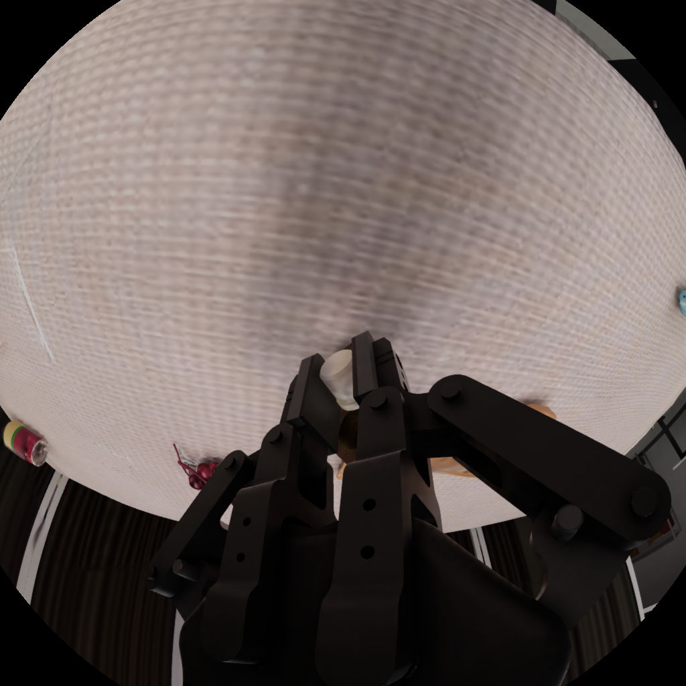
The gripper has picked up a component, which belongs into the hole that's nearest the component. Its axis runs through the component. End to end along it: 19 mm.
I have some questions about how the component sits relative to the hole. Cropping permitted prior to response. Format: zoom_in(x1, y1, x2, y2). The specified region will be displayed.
zoom_in(290, 330, 420, 460)
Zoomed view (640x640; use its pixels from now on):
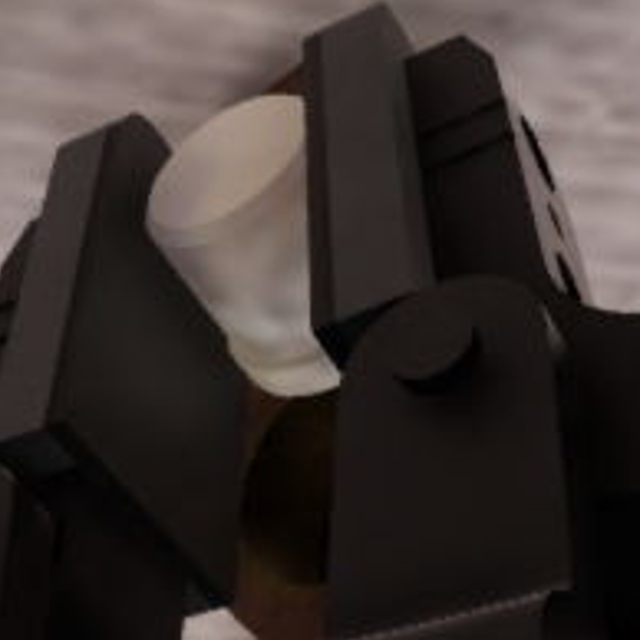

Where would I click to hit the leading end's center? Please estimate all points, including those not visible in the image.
(335, 318)

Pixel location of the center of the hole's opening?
(332, 472)

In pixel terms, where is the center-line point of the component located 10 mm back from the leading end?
(279, 235)

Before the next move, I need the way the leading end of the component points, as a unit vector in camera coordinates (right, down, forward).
[0.48, 0.76, 0.44]

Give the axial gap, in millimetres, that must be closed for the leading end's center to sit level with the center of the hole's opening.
12 mm

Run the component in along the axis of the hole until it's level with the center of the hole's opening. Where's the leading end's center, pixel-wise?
(417, 381)

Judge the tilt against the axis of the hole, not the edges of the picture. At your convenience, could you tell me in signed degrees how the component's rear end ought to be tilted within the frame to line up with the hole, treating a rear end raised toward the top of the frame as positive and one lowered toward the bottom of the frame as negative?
-15°

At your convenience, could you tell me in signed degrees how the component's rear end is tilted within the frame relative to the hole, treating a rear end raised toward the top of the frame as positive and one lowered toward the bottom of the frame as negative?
+15°

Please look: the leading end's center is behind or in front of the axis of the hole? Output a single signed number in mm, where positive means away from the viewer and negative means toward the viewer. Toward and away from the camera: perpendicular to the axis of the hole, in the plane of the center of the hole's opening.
-2
